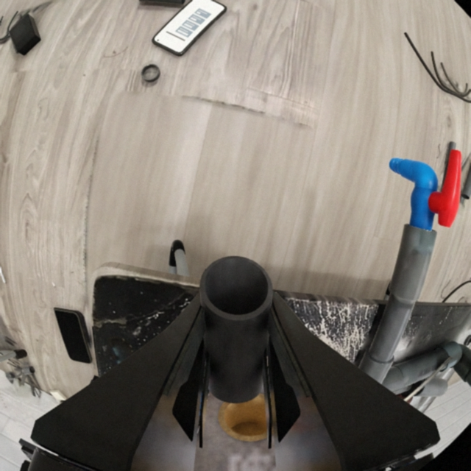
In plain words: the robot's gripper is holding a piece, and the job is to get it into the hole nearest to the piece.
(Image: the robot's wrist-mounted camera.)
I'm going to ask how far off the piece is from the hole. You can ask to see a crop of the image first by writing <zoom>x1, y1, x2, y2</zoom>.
<zoom>140, 181, 430, 471</zoom>
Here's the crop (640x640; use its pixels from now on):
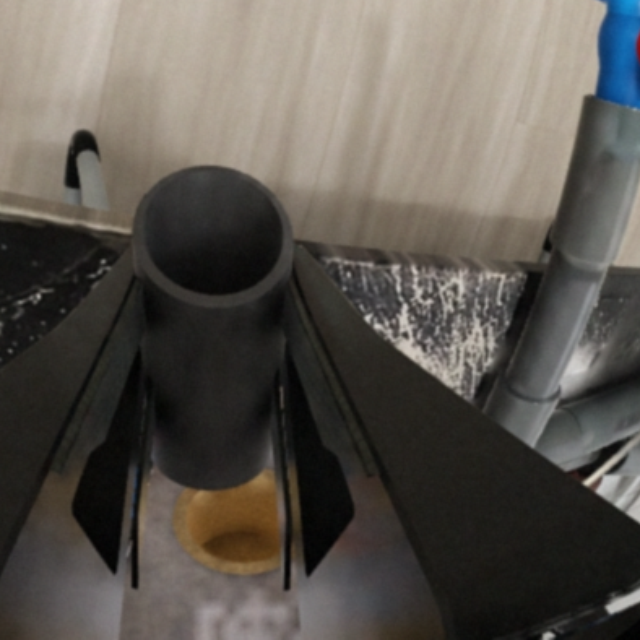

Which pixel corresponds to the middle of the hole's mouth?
(244, 516)

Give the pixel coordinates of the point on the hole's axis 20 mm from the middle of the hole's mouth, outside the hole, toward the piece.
(246, 472)

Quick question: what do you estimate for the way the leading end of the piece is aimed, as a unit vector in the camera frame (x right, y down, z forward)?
[-0.01, 0.97, 0.24]

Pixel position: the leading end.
(211, 444)

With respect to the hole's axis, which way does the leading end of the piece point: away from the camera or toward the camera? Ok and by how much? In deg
0.2° away

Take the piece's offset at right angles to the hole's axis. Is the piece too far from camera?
No

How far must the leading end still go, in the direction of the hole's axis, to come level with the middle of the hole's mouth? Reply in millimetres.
32.4 mm

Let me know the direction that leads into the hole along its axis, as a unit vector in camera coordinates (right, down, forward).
[0.01, 0.97, 0.24]

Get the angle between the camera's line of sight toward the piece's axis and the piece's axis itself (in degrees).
41.0

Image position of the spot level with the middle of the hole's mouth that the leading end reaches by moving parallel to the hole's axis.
(212, 521)

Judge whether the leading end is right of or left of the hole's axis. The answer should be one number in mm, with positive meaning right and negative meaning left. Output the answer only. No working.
-8.0
